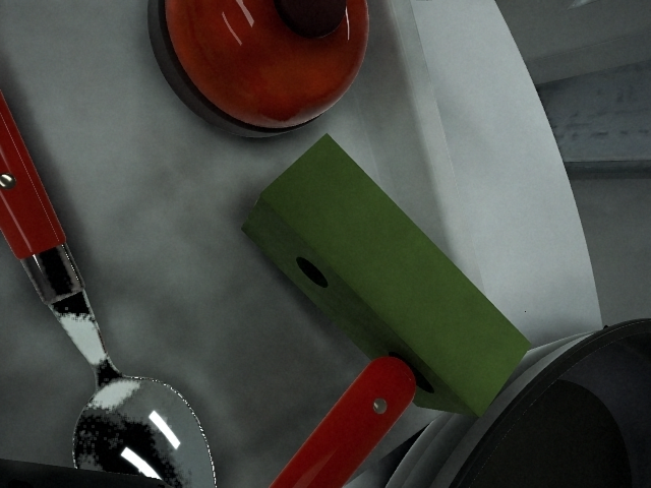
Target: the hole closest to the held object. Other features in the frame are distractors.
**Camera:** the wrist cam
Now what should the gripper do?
Shift the held object 3 mm to the right and 4 mm further from the camera. Then slide it straight in.
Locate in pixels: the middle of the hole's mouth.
(411, 372)
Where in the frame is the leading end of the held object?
(405, 364)
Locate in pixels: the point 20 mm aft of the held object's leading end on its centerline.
(365, 413)
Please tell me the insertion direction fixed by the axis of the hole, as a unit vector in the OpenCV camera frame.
[0.65, -0.67, 0.35]
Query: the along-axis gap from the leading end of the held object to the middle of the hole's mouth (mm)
0
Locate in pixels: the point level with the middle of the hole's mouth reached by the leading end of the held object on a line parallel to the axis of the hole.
(405, 363)
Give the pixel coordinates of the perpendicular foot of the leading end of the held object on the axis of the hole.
(410, 373)
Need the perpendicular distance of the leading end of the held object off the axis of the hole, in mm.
5
